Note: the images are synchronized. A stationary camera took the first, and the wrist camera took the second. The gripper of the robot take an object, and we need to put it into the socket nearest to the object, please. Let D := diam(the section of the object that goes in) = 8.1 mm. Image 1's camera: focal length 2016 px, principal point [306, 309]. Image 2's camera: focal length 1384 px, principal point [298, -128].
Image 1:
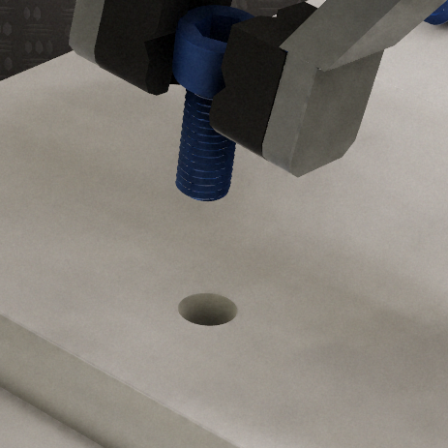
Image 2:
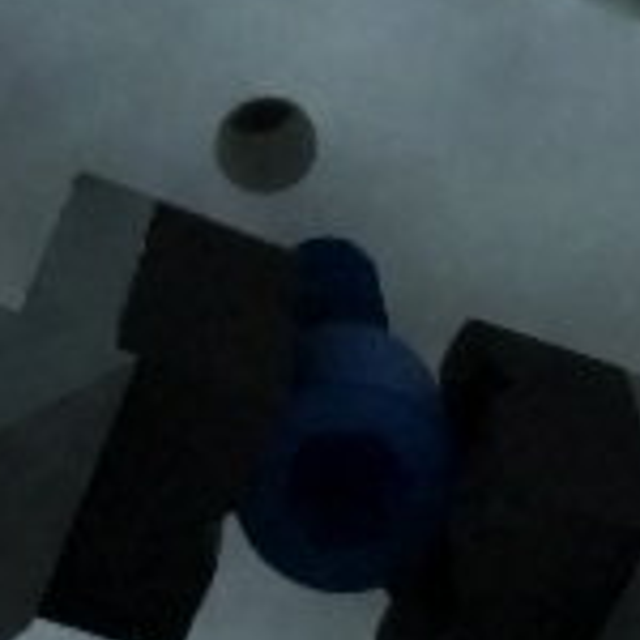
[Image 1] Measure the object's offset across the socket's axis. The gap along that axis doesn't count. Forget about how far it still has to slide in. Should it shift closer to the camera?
Yes

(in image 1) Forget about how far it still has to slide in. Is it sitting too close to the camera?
No

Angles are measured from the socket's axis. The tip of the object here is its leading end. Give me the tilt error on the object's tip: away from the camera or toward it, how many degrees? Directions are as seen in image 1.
Away from the camera, 7°

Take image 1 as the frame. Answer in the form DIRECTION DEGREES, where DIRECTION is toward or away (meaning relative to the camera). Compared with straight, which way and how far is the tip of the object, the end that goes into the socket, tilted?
away 7

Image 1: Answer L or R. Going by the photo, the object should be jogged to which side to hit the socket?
R

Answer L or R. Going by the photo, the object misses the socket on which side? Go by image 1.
L

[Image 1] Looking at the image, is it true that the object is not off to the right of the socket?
Yes

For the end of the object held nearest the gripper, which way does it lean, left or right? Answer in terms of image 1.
right

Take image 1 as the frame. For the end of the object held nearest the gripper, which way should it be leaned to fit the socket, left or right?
left

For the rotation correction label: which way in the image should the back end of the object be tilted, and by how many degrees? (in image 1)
Left, 3°
